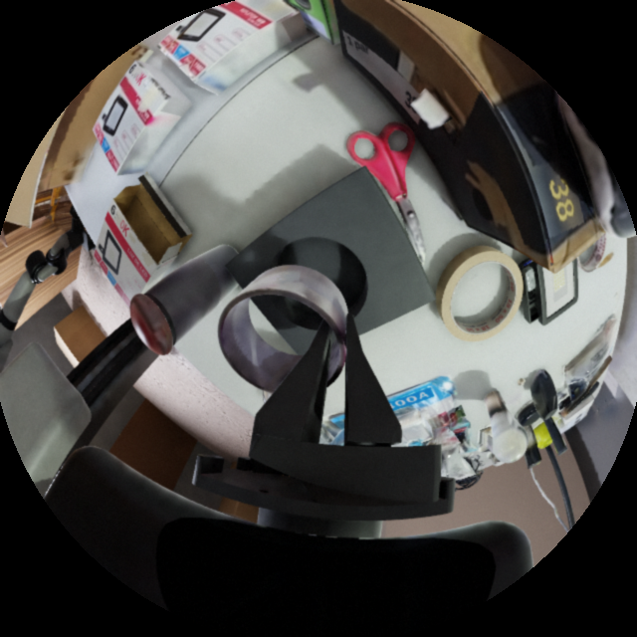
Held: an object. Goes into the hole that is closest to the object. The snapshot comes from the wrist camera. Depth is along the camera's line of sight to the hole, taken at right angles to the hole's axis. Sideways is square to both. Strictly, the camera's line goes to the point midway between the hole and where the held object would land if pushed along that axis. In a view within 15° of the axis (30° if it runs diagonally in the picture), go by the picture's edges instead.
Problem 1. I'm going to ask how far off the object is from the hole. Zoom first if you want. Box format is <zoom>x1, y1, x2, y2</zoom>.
<zoom>220, 140, 470, 390</zoom>
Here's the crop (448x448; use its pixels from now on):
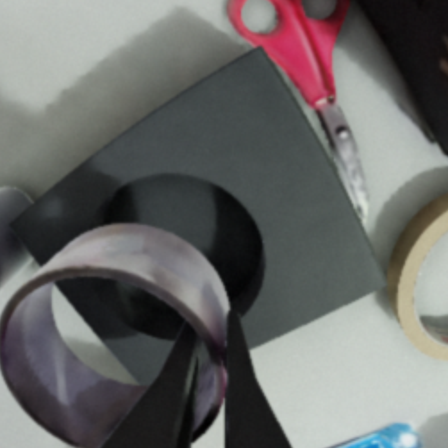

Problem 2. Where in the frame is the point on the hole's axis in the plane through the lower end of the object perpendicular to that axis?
[163, 286]

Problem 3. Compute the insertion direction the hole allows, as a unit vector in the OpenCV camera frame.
[0.14, -0.51, 0.85]

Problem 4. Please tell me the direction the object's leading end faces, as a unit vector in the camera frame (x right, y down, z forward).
[0.13, -0.49, 0.86]

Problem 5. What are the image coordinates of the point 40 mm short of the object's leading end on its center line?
[106, 374]

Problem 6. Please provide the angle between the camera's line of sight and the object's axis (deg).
32 degrees

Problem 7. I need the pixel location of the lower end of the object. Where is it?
[133, 315]

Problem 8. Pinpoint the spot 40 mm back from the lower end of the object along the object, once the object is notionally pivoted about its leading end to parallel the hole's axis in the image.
[106, 376]

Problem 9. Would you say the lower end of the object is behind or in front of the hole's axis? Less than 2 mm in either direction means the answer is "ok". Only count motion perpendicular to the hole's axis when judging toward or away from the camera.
Behind

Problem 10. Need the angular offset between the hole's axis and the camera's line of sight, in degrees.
25 degrees

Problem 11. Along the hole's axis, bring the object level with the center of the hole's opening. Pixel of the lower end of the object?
[144, 291]

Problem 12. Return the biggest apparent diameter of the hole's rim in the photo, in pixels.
182 px

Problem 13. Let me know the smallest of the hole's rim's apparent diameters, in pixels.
164 px

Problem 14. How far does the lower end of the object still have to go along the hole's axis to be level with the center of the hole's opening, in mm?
22.3 mm

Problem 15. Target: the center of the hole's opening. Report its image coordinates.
[172, 264]

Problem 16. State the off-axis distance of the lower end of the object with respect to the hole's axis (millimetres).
19.4 mm
